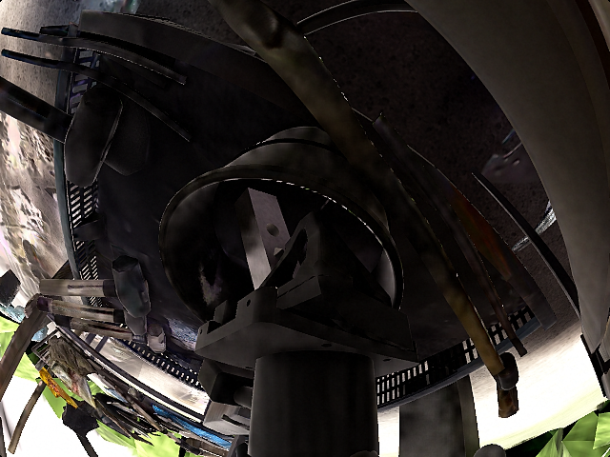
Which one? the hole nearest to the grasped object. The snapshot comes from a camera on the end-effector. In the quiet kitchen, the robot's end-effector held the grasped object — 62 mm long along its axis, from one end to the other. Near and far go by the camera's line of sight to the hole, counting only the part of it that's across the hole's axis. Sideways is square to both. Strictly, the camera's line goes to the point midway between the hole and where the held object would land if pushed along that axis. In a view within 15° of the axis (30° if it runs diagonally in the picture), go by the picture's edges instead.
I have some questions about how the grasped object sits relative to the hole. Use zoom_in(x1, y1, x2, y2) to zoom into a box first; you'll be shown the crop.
zoom_in(240, 190, 340, 290)
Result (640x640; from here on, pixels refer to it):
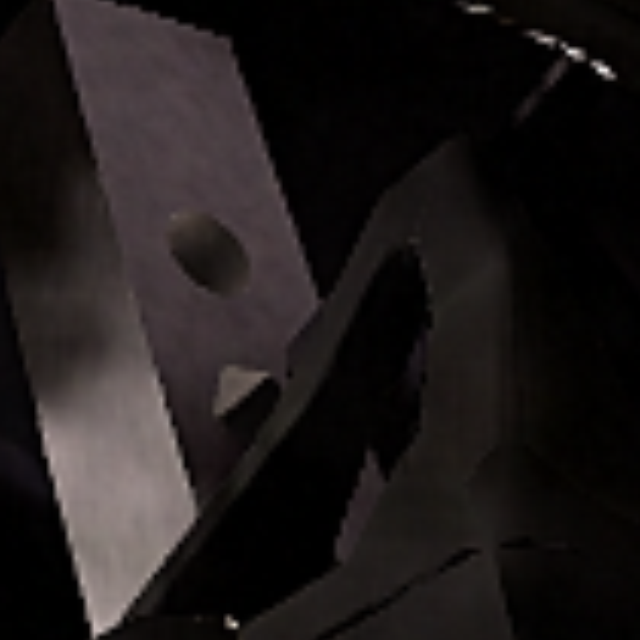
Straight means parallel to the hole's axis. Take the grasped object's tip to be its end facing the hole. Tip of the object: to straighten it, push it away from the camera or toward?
Away
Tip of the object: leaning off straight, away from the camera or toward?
Toward
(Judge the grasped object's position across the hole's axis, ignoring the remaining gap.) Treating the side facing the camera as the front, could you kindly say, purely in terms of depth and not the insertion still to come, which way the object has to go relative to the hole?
Toward the front
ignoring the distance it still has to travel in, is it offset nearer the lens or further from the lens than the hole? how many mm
further from the lens, 6.3 mm
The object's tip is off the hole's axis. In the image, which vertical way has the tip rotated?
Down
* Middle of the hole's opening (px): (262, 417)
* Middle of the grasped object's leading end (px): (321, 385)
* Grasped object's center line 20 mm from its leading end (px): (428, 258)
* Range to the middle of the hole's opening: 19.0 cm
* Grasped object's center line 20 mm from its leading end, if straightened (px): (436, 288)
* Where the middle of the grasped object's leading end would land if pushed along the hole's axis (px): (296, 406)
